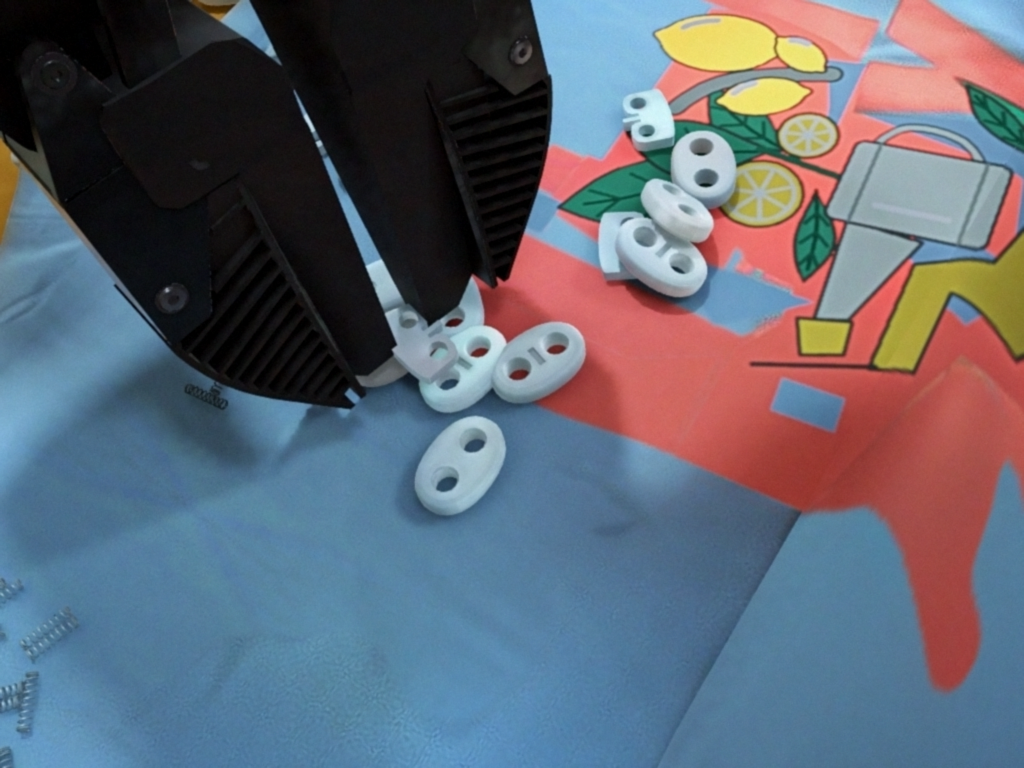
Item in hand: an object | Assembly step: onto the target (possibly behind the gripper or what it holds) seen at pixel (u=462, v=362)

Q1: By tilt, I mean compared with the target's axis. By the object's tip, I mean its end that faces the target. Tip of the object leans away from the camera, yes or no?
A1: Yes
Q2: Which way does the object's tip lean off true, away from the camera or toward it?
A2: Away
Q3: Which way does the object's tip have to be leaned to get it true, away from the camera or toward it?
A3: Toward
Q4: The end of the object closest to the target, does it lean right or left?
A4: It leans left.
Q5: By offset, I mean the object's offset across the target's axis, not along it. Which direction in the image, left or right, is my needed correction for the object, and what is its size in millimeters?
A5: Right, 7 mm
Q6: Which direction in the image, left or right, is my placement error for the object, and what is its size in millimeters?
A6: Left, 7 mm
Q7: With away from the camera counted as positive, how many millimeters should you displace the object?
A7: -6 mm
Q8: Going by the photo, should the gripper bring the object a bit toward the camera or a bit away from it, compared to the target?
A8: A bit toward the camera, 6 mm.
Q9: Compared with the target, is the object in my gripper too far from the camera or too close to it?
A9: It's too far from the camera.
